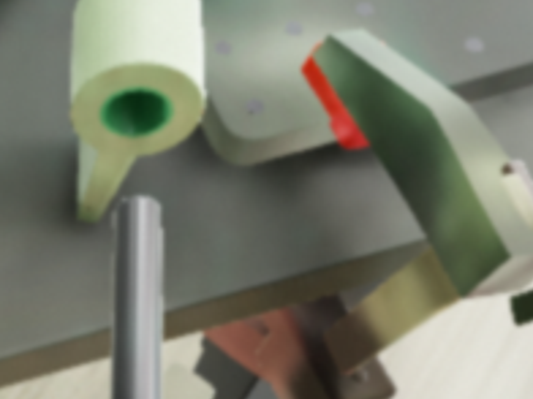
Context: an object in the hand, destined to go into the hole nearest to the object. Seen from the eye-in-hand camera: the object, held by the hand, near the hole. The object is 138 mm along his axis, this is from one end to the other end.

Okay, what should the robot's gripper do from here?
Shift the object 7.0 mm away from the viewer. Then push it straight in.
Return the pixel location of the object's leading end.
(137, 206)
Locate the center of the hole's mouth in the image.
(136, 113)
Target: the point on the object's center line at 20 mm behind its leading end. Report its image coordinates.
(137, 276)
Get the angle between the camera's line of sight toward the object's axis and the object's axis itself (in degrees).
53
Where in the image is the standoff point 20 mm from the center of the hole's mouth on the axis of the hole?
(136, 173)
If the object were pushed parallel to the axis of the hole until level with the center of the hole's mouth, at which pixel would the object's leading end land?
(136, 94)
